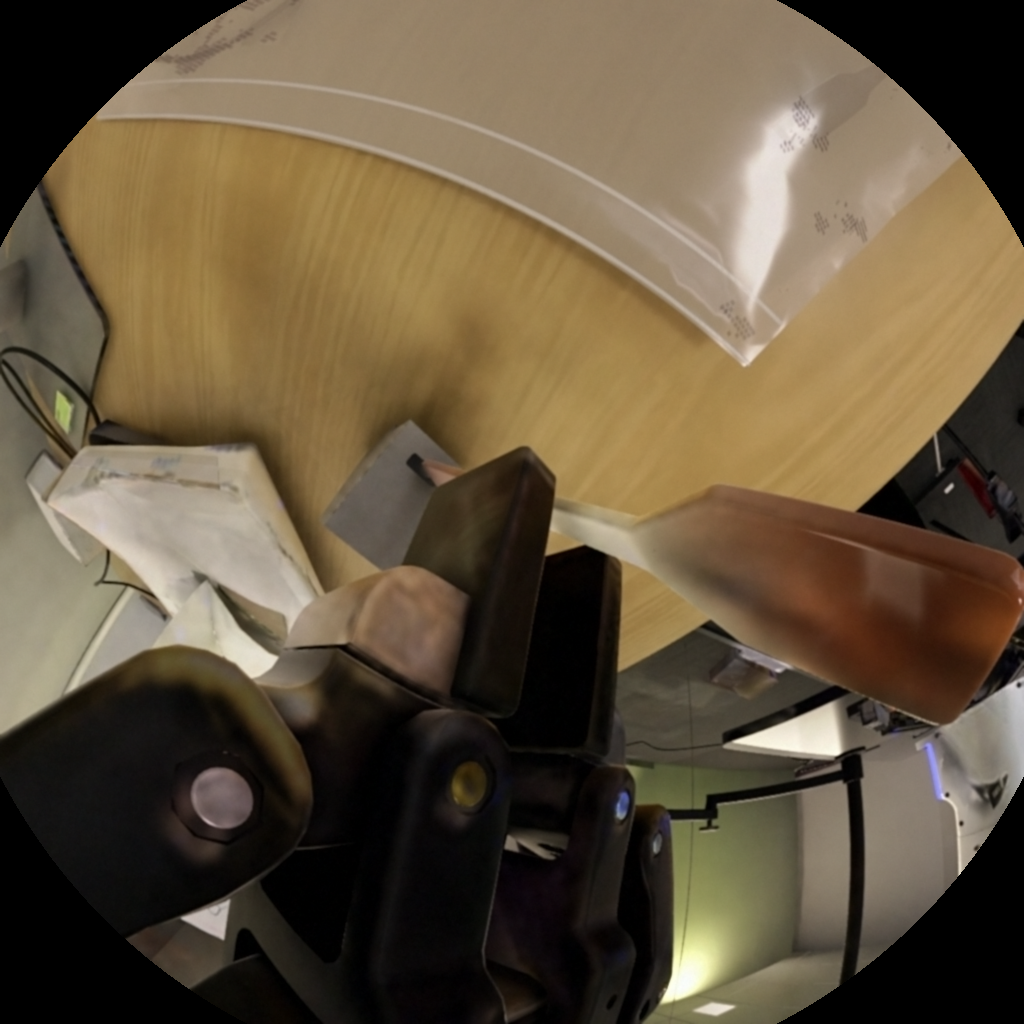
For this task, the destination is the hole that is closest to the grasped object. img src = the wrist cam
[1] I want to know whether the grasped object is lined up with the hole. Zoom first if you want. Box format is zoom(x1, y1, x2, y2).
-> zoom(380, 420, 480, 520)
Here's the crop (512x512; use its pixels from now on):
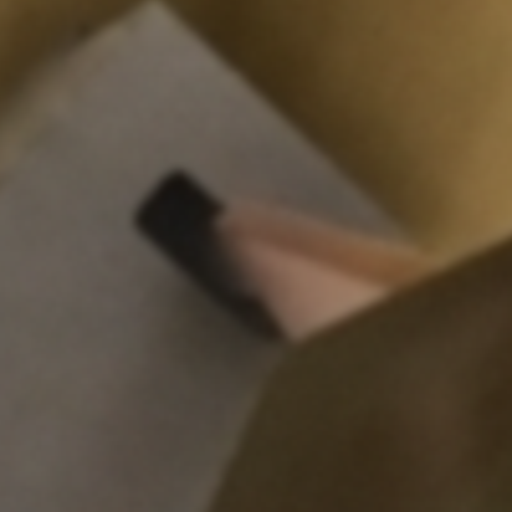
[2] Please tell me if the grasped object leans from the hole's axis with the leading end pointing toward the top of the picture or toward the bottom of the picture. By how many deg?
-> up, 7°
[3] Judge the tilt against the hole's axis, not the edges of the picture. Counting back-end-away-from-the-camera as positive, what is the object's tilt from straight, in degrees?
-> -5 degrees
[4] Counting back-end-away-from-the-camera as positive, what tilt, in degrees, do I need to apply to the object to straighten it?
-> 5 degrees
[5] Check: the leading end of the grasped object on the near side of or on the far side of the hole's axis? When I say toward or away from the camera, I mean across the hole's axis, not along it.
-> far side
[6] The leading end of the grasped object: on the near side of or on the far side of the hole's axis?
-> far side
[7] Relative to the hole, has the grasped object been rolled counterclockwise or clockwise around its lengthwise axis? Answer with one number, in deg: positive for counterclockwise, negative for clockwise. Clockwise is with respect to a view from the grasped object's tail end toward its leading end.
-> -11
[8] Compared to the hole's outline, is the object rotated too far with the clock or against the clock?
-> with
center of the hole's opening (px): x=223, y=257
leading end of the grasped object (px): x=267, y=272
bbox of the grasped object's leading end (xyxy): [214, 204, 319, 340]
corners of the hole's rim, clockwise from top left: x=175, y=161, x=318, y=292, x=271, y=351, x=125, y=221
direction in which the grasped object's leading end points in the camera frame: [-0.45, -0.18, 0.88]
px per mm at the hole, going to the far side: 13.1
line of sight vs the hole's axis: 18°
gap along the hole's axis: 4 mm
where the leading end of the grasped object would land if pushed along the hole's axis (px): x=251, y=275
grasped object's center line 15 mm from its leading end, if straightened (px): x=344, y=261
